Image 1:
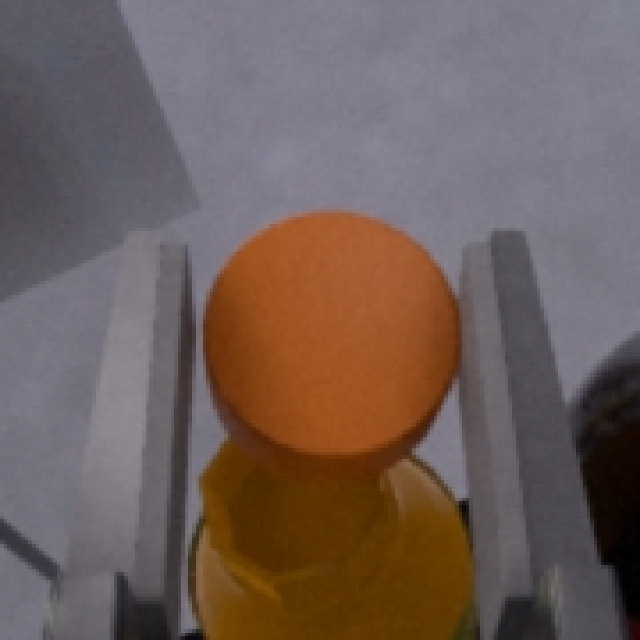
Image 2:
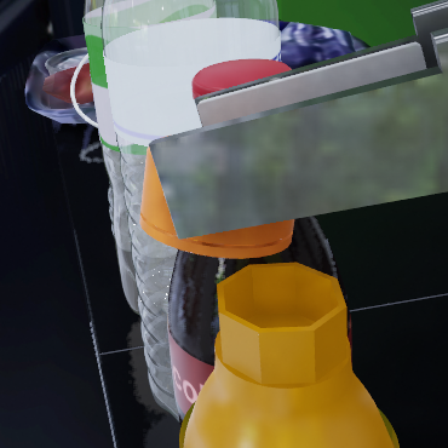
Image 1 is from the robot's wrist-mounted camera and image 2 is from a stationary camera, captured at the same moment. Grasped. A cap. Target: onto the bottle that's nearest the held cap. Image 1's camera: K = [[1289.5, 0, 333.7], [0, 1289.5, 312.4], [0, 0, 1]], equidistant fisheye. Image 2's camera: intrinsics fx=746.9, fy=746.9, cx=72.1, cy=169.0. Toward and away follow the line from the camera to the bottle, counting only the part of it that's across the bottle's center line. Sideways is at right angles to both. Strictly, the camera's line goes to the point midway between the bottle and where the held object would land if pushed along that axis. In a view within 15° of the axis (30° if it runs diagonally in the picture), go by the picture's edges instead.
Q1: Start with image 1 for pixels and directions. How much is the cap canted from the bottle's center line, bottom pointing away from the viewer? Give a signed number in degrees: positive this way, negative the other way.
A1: 12
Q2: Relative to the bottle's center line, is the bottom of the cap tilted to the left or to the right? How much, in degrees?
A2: 6° left
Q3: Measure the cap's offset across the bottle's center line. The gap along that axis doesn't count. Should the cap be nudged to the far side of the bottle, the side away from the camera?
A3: No
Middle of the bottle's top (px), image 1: (291, 492)
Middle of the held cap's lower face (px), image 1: (327, 367)
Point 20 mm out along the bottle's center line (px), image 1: (265, 442)
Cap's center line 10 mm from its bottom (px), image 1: (330, 346)
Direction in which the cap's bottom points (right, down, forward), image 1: [-0.04, 0.30, 0.95]
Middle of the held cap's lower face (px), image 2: (214, 229)
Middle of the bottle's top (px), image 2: (278, 295)
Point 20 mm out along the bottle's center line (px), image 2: (274, 209)
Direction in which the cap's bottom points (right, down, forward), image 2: [-0.06, 0.95, 0.29]
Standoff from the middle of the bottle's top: 11 mm
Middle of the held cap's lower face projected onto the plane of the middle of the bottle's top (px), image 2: (217, 274)
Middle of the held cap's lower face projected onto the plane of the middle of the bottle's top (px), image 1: (337, 399)
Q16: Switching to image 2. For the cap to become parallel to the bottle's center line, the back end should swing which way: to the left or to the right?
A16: Left
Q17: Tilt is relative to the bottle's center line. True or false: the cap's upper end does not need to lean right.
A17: true
